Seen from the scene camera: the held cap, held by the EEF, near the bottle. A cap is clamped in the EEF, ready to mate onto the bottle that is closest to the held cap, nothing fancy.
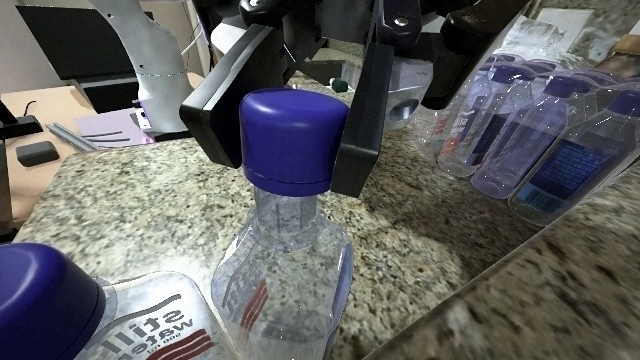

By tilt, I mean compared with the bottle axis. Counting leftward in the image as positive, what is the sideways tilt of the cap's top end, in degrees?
-4°
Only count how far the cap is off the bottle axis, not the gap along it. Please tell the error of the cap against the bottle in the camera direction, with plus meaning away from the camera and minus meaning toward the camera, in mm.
-8.2 mm
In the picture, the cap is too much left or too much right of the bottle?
Too much right
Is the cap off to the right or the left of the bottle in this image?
The right
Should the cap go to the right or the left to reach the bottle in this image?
The left
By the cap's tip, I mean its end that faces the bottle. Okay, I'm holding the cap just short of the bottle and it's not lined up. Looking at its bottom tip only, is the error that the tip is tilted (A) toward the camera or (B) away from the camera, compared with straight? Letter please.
A
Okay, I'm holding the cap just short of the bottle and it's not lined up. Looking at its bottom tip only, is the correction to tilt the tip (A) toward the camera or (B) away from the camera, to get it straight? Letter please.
B
